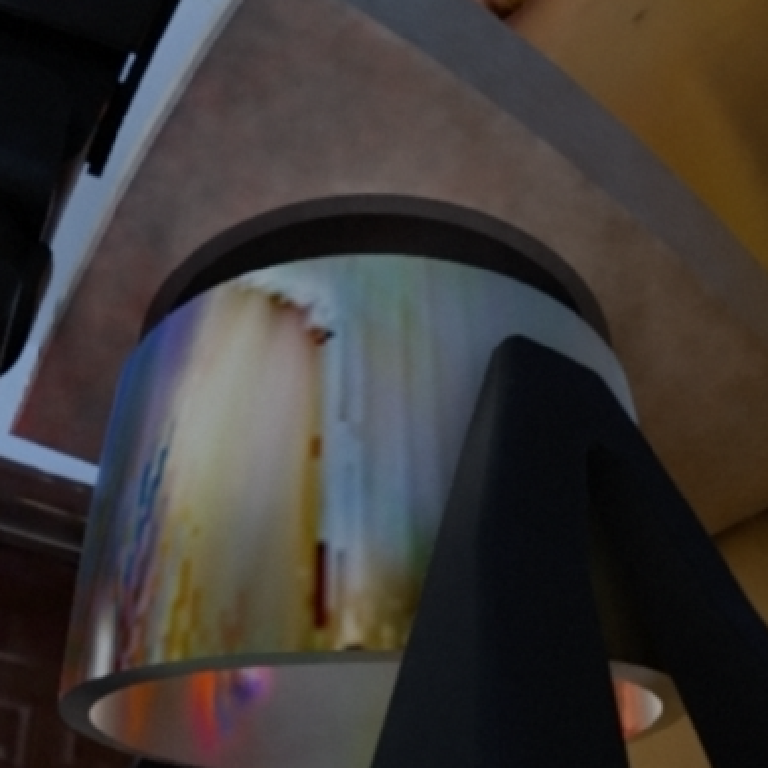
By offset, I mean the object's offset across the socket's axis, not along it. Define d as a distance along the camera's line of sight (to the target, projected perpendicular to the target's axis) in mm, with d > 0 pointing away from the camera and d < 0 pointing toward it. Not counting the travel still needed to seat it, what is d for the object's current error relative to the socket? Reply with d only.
-11.1
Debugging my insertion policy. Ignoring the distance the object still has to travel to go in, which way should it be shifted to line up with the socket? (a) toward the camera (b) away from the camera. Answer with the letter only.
b
